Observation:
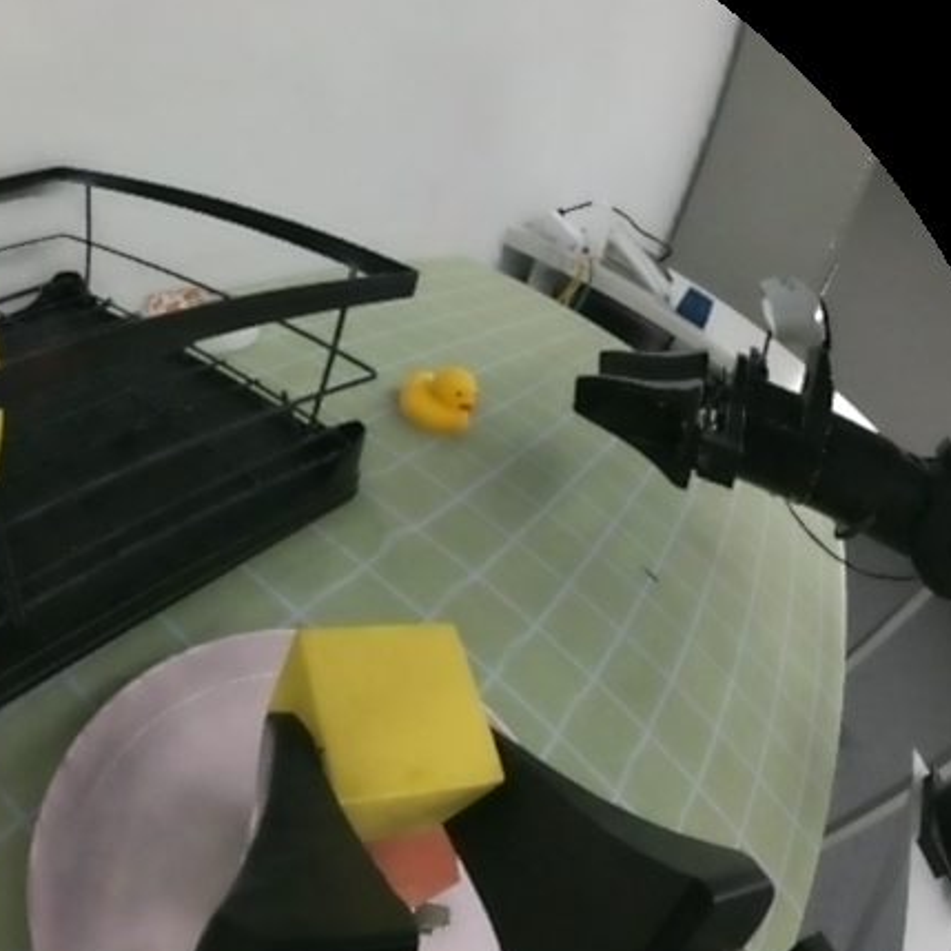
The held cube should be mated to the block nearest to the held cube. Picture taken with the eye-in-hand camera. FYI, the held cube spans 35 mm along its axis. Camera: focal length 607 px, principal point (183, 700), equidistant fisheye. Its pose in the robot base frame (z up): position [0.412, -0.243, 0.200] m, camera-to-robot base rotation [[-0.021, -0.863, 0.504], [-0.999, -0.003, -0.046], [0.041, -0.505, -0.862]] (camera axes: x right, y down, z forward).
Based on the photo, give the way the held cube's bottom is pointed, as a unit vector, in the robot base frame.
[0.06, 0.01, -1.00]

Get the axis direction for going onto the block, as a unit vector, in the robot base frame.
[0.00, 0.00, -1.00]

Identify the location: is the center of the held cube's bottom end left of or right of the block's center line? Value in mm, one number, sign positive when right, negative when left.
-12.3

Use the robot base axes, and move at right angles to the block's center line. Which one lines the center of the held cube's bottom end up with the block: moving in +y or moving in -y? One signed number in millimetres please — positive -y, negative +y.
12.2

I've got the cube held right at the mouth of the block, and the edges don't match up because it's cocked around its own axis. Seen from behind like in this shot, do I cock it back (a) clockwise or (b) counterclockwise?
a

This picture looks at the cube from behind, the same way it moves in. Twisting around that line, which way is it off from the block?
Counterclockwise.

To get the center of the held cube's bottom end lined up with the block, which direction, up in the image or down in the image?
down

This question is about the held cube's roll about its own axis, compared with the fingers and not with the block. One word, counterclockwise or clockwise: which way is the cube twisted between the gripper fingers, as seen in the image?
counterclockwise

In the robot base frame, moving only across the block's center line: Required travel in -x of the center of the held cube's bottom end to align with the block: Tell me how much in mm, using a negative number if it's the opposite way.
8.6

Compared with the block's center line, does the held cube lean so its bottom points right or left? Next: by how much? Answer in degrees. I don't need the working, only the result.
1 deg left

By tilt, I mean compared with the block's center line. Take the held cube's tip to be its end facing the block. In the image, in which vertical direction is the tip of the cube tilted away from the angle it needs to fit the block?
Up

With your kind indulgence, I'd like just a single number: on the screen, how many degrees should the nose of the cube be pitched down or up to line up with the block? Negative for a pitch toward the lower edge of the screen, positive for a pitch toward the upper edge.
-3°

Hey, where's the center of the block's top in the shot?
(387, 819)

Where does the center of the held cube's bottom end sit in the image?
(348, 770)

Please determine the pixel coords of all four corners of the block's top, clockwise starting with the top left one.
(310, 755), (438, 752), (463, 882), (325, 894)

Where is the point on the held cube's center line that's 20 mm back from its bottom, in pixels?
(377, 735)

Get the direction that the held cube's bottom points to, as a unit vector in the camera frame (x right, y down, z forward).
[-0.05, 0.45, 0.89]

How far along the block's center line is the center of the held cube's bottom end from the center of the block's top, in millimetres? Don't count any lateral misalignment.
10.6 mm

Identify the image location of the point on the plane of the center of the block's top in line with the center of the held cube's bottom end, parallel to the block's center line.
(336, 788)

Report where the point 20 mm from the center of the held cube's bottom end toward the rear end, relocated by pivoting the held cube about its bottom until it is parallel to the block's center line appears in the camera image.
(376, 729)

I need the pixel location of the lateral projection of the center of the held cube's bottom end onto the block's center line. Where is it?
(403, 803)
